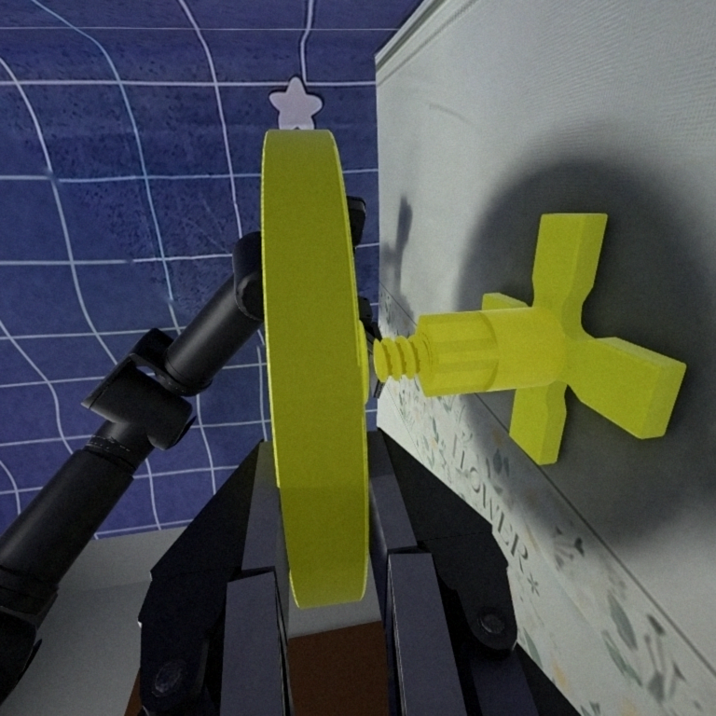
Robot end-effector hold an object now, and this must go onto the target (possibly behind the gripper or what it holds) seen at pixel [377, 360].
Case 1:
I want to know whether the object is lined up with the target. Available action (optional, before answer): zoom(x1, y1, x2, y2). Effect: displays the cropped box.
zoom(280, 280, 410, 410)
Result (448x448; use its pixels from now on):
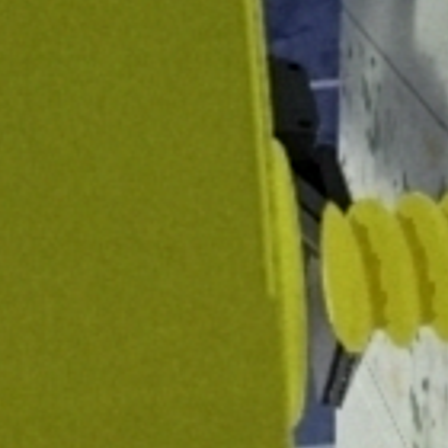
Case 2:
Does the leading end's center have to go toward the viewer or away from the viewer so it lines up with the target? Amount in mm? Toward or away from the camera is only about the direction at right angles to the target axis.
Hard to tell from this view: probably between 11.0 mm toward and 1.0 mm toward. I'd look again from closer, or from another side.
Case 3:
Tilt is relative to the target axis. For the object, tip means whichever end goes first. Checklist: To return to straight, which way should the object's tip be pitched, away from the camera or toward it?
The tip should be pitched 2° away from the camera.
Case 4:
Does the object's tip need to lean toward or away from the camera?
It needs to lean away from the camera.
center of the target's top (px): x=336, y=277
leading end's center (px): x=283, y=282
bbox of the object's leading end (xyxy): [264, 138, 307, 427]
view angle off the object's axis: 82°
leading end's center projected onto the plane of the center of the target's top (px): x=332, y=278
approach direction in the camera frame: [0.98, -0.09, 0.15]
